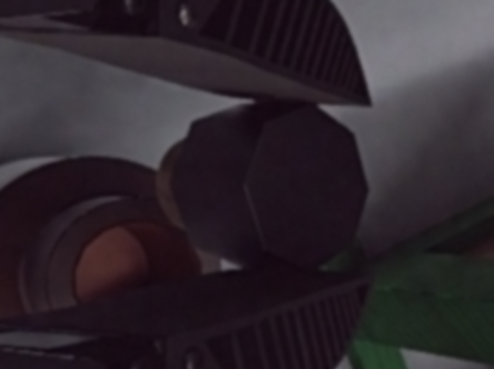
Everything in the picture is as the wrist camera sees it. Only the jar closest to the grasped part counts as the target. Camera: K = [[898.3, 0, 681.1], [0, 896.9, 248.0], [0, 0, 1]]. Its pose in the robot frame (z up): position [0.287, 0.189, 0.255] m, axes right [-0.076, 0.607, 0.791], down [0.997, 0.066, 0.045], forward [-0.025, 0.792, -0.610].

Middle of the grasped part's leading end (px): [198, 184]
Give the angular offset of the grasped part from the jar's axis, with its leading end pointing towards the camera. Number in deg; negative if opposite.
17
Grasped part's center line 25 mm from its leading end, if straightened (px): [261, 184]
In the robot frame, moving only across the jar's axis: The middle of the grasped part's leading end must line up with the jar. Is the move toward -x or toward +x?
+x
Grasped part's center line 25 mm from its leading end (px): [296, 187]
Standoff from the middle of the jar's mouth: 0.017 m
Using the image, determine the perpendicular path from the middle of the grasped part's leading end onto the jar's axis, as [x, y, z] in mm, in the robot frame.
[20.2, -2.3, 0.0]
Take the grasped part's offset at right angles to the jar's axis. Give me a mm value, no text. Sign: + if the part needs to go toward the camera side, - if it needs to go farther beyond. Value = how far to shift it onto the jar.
2
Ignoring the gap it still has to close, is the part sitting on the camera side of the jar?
No
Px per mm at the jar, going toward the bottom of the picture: 4.8
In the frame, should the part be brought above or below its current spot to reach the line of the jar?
Below
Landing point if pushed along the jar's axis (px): [160, 184]
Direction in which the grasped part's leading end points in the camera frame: [-0.94, -0.05, 0.35]
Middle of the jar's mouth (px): [140, 278]
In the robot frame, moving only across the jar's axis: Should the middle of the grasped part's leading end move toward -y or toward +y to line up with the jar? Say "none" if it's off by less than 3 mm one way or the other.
none
